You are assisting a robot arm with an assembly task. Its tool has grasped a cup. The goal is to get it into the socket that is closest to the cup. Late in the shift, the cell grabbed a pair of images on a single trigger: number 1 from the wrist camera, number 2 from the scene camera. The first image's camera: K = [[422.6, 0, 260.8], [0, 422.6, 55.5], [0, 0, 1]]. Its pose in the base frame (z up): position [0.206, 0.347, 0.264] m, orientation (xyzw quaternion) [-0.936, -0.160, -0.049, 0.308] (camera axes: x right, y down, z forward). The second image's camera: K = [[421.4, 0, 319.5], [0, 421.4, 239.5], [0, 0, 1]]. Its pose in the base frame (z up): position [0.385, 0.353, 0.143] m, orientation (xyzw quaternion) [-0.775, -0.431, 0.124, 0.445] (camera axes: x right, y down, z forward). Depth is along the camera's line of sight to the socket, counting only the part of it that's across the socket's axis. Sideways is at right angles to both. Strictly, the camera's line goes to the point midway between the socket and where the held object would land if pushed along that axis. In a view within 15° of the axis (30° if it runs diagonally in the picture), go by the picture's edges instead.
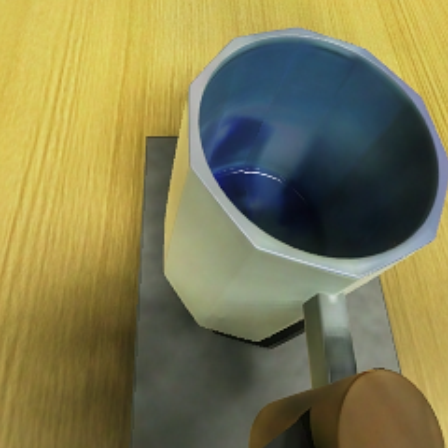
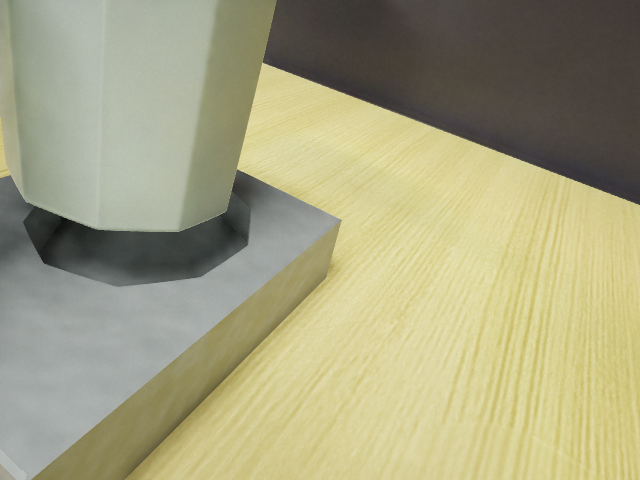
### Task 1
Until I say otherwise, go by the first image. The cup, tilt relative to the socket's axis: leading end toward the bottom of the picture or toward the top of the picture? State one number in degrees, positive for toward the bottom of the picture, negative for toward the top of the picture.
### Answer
+7

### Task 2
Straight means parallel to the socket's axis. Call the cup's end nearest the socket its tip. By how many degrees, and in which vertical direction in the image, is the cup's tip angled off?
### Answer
7° down
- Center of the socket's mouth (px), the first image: (262, 245)
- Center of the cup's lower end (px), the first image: (247, 240)
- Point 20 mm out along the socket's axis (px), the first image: (270, 237)
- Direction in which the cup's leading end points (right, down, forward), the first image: [-0.24, 0.65, 0.72]
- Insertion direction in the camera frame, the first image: [-0.19, 0.56, 0.81]
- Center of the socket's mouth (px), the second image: (148, 214)
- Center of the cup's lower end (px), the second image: (131, 176)
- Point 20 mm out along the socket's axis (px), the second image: (146, 171)
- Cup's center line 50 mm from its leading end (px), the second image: (142, 47)
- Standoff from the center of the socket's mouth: 13.3 mm
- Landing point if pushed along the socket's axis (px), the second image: (133, 204)
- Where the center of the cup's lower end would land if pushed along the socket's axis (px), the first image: (243, 245)
